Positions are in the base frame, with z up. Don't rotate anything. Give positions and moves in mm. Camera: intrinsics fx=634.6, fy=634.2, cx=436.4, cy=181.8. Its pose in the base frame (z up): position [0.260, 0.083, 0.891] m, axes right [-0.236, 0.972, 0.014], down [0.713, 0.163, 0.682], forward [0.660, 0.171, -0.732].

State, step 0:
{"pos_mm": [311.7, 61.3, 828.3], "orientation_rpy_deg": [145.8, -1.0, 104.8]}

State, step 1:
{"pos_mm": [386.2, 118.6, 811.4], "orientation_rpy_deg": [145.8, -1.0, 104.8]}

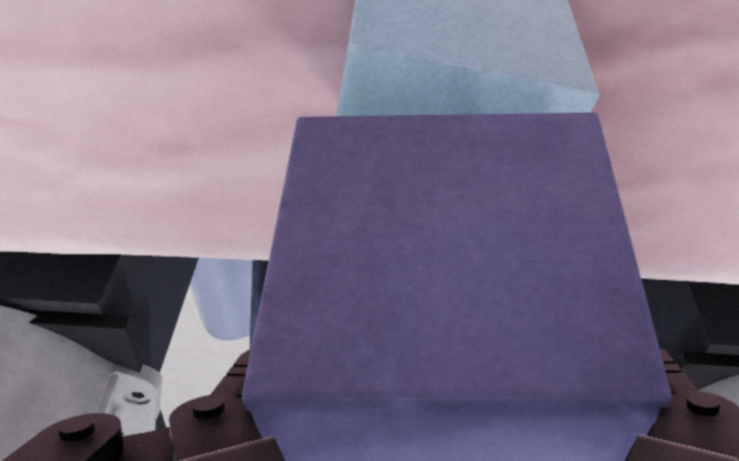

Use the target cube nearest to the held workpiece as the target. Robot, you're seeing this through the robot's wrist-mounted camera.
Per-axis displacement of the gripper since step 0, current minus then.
[74.5, 57.3, -16.9]

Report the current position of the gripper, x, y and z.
[386.2, 118.6, 811.4]
